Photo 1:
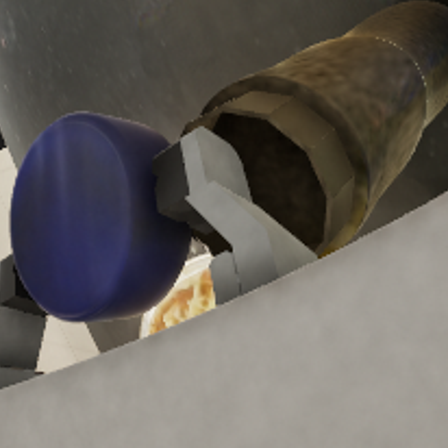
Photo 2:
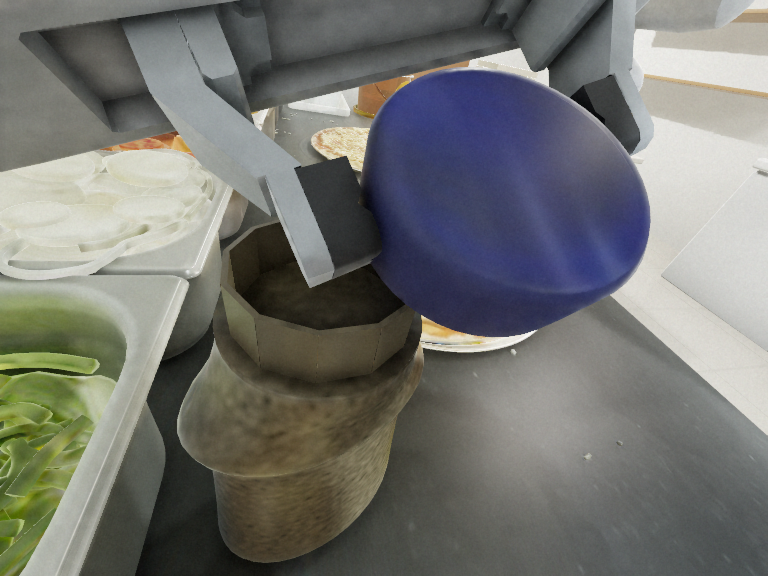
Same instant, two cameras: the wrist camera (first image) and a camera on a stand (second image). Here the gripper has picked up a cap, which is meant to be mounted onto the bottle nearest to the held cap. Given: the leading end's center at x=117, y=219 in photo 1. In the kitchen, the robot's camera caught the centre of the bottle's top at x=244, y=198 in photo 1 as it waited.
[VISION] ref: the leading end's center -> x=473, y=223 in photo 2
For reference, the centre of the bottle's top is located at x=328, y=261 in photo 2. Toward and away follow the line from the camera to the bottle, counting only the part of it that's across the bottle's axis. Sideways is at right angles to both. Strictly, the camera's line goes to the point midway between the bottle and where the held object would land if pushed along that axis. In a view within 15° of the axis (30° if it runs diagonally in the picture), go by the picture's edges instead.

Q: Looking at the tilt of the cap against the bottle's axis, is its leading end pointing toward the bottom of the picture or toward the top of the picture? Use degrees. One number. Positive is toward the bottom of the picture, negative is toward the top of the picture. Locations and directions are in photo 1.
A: 24

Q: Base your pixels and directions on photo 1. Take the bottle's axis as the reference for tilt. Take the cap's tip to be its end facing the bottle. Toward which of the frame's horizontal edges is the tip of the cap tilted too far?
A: Toward the bottom edge

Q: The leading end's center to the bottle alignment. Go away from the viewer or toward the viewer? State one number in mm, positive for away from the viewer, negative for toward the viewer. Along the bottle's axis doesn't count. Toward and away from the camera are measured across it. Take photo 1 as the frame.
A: -30

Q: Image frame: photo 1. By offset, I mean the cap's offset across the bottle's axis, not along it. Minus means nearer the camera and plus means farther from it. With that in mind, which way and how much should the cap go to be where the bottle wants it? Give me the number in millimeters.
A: -30 mm

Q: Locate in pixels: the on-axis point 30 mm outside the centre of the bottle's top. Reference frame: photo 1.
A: x=175, y=252

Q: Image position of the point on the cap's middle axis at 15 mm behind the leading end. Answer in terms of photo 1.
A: x=77, y=217

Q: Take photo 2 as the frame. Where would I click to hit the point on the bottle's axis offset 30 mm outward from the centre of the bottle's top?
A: x=337, y=137

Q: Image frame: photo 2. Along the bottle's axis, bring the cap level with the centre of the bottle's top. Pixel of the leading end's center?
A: x=453, y=274

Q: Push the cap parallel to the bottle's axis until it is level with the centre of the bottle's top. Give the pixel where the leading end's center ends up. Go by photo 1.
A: x=151, y=198

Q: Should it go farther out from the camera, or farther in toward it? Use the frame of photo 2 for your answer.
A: Farther in toward the camera, 7 mm.

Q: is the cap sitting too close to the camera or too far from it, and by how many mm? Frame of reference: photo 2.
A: too far from the camera, 7 mm
